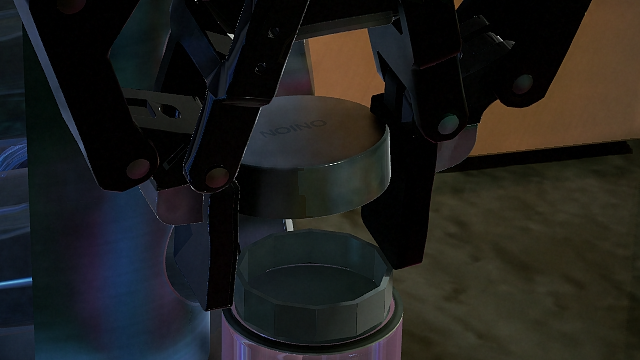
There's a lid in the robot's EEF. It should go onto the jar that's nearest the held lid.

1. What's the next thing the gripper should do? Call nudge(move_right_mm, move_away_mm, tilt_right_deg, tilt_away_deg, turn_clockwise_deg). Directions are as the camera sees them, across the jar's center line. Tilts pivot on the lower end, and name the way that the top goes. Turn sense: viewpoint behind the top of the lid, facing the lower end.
nudge(4.3, -0.1, 4, -4, 0)
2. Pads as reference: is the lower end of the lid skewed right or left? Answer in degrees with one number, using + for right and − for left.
-0.4
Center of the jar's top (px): (313, 267)
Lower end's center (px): (296, 180)
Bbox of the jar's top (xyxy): [234, 228, 391, 308]
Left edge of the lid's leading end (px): (202, 183)
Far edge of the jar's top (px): (314, 228)
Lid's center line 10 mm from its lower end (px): (294, 140)
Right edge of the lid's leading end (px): (390, 176)
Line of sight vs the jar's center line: 59.7°
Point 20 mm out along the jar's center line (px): (315, 192)
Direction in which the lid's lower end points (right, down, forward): [0.04, 0.91, 0.41]
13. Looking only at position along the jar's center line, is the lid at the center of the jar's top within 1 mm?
No
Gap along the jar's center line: 23.1 mm
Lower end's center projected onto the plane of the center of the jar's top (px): (295, 266)
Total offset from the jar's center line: 4.3 mm
